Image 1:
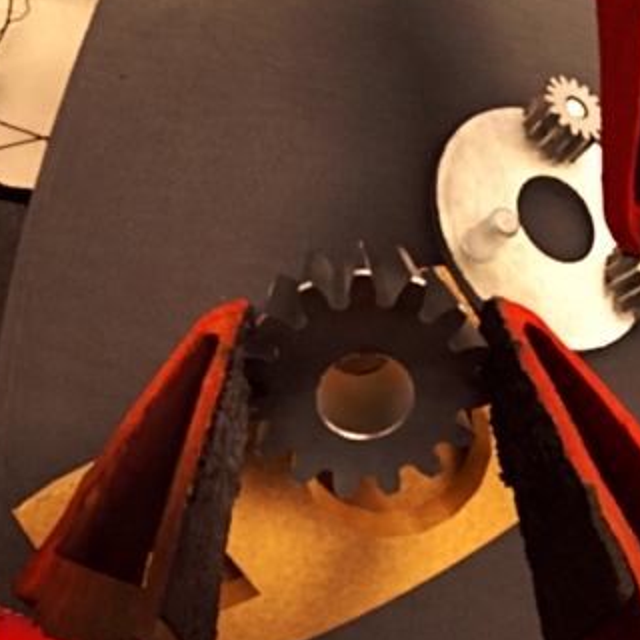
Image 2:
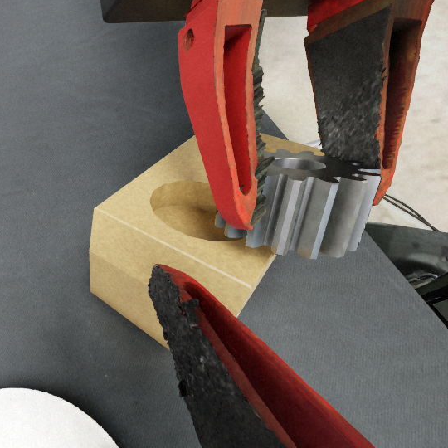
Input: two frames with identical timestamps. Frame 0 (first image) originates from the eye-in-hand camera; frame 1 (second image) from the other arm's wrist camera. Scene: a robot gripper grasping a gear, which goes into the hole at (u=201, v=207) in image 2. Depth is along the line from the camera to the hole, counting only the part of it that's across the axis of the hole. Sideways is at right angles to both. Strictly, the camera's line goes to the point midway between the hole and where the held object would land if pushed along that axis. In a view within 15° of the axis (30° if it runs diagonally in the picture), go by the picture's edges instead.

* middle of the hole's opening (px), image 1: [399, 455]
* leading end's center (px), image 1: [358, 341]
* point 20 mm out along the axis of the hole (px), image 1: [415, 486]
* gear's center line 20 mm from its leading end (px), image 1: [363, 384]
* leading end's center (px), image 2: [279, 229]
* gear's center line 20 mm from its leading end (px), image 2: [292, 177]
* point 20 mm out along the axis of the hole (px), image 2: [215, 168]
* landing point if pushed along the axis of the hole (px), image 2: [270, 246]
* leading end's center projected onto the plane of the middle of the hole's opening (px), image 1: [355, 336]
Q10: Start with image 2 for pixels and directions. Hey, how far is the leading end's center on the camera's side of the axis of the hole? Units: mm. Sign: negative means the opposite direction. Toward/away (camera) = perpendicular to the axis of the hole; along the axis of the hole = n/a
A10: 10.7
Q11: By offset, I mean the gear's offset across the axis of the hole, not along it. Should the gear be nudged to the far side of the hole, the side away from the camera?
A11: Yes
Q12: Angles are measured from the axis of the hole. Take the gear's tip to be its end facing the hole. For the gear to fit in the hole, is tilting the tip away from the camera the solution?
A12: Yes
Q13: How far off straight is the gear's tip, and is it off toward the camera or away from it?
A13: 11.4°, toward the camera
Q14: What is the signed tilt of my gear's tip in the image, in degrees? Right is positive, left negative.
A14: 10.2°
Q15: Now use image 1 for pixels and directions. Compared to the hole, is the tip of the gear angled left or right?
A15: Right.
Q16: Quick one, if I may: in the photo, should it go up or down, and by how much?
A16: Down, 27.9 mm
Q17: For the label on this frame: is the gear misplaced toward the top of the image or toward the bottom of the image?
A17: Top
